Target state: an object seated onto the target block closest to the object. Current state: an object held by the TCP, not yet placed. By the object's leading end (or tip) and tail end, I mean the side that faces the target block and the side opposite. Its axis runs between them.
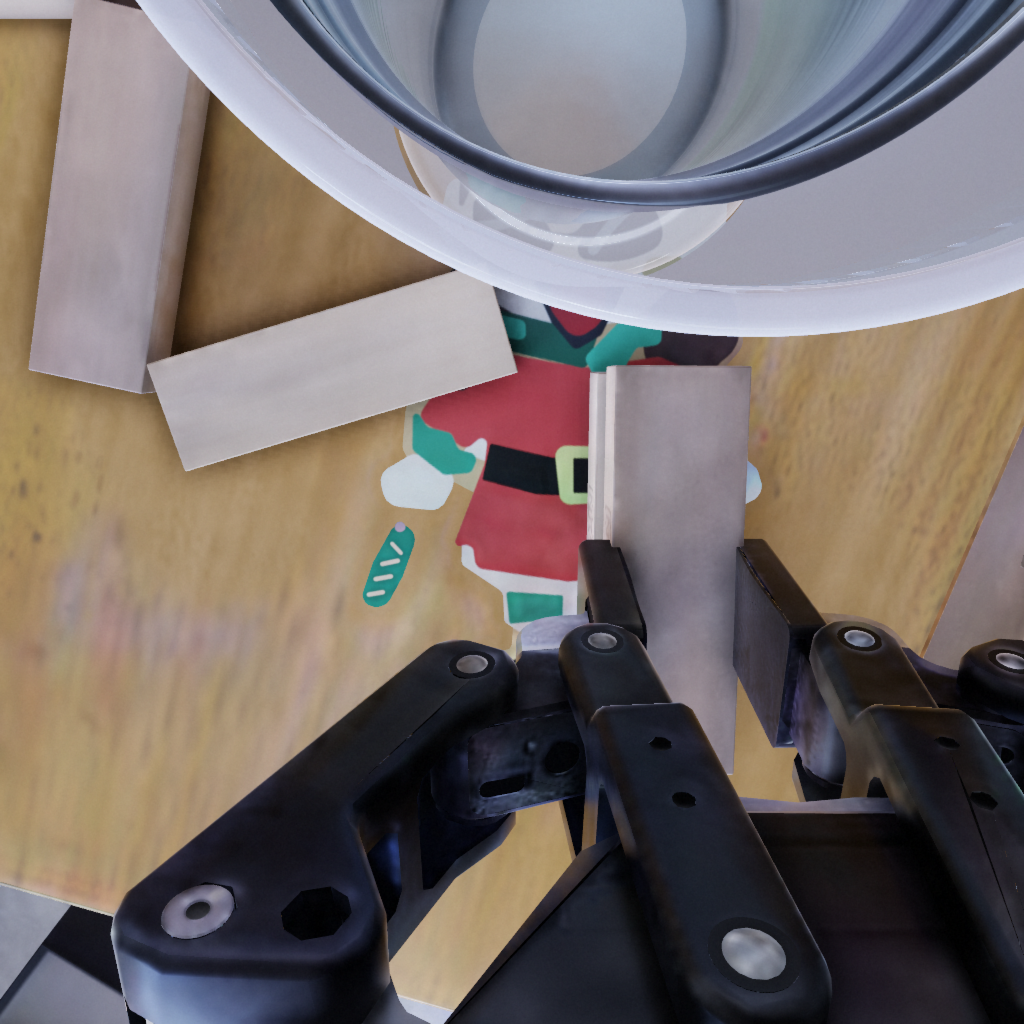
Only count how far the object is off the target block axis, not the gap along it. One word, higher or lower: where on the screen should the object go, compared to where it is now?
lower
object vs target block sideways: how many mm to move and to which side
1 mm, right
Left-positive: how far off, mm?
1 mm
